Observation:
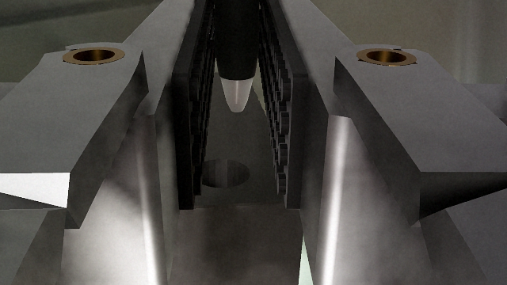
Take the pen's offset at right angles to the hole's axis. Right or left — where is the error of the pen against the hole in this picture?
Right

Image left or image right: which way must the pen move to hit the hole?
Image left

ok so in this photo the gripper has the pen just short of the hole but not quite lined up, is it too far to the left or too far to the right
too far to the right

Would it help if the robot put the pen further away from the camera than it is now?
No

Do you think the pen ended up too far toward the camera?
No
